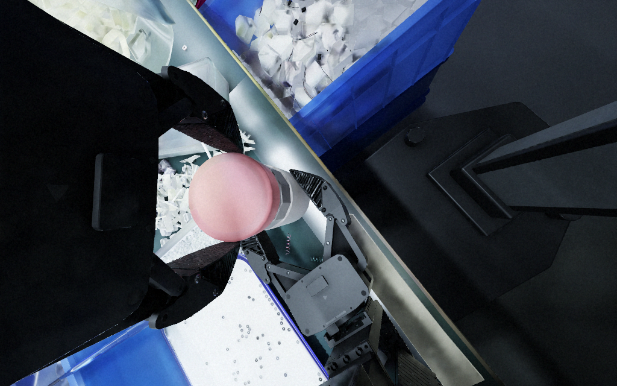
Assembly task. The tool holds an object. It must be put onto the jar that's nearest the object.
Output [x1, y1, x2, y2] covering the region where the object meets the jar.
[160, 100, 310, 250]
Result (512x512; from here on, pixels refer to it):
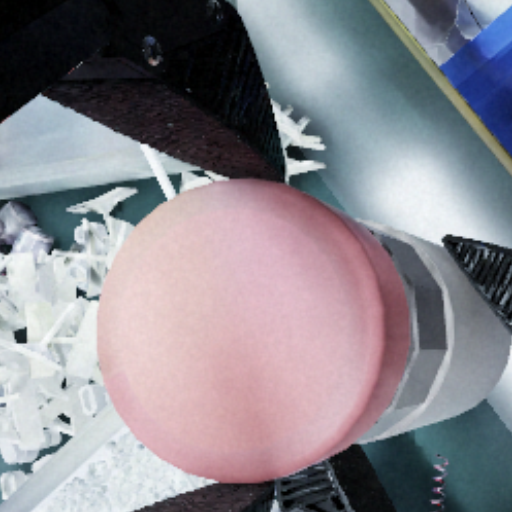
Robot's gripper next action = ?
Swing the object's tail end 7.5° away from the camera, pivoting on its leading end. Shift the object 5 mm towards the camera. Then guide it straight on.
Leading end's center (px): (279, 330)
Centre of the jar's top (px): (307, 330)
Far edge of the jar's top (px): (205, 326)
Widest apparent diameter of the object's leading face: 269 px
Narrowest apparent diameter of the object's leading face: 254 px
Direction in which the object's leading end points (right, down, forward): [0.13, 0.03, 0.99]
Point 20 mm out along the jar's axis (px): (267, 328)
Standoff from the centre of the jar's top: 7 mm
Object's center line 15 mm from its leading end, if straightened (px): (247, 329)
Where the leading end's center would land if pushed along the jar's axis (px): (292, 331)
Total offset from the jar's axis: 5 mm
